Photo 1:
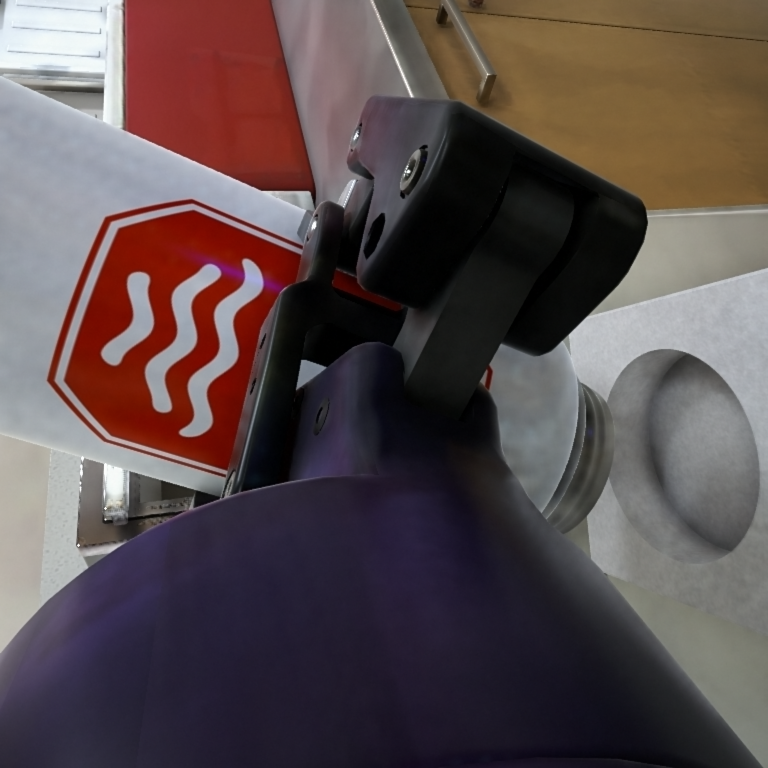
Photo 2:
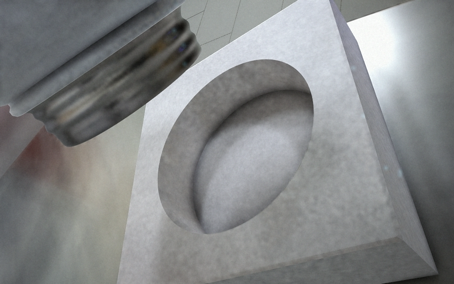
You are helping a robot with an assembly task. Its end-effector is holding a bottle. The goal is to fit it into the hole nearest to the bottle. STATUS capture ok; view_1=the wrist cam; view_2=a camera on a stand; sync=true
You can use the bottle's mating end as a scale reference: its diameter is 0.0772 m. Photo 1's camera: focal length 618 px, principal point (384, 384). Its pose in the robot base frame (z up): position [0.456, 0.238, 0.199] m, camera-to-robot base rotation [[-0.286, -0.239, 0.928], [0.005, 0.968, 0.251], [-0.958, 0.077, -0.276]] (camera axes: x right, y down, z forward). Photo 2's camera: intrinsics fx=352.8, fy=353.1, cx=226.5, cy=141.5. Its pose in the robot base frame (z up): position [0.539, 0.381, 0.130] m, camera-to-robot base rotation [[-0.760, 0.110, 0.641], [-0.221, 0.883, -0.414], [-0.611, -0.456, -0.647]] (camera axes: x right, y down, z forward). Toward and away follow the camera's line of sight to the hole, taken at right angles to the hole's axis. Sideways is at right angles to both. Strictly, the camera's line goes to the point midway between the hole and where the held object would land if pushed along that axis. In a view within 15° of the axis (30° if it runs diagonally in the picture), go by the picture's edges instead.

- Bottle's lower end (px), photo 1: (560, 461)
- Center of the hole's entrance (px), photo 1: (668, 454)
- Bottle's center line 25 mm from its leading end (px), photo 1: (502, 440)
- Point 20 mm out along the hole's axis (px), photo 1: (621, 460)
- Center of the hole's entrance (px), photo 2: (225, 138)
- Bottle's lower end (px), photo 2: (134, 94)
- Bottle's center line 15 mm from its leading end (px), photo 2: (106, 58)
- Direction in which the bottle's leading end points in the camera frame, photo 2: [0.52, 0.76, 0.38]
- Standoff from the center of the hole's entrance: 39 mm
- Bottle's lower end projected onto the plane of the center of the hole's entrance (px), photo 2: (206, 144)
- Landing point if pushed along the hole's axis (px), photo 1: (649, 449)

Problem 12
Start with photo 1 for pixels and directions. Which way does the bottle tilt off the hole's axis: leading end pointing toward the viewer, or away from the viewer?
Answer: Away

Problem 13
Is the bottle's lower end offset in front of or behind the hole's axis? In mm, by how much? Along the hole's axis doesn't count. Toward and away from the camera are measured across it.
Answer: 10 mm behind

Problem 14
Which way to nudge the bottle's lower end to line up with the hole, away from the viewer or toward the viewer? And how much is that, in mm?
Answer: 10 mm toward

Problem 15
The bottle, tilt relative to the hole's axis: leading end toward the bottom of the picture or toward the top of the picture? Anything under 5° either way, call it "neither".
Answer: Down
